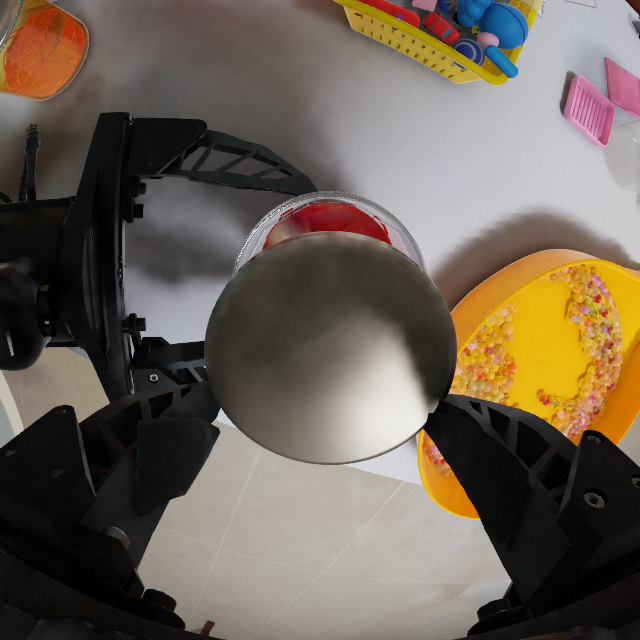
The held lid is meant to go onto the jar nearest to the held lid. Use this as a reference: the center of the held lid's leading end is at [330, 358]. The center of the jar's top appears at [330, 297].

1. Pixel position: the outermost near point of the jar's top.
[322, 193]
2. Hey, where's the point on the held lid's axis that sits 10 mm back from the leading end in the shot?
[330, 372]
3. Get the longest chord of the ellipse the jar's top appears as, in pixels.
200 px
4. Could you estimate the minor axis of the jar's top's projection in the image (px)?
191 px
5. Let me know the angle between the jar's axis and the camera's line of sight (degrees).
16.0°
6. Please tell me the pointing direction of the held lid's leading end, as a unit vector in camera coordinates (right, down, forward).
[0.03, -0.34, 0.94]
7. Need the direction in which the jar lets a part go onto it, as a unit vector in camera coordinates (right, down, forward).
[0.00, -0.34, 0.94]
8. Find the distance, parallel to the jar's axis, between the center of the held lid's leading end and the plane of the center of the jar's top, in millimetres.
26.7 mm
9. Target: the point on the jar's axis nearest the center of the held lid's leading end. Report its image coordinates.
[332, 319]
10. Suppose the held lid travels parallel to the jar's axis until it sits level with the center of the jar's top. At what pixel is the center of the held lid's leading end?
[329, 329]
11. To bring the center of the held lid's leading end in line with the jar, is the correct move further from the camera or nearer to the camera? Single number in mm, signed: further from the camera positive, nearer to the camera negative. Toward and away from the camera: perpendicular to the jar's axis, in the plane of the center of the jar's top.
-14.0
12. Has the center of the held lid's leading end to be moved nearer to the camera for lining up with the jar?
yes
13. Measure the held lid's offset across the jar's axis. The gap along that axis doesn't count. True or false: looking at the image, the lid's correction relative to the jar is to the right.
True
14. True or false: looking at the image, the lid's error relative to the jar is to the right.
False
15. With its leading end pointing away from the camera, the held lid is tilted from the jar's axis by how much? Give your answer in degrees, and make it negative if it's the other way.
0.2
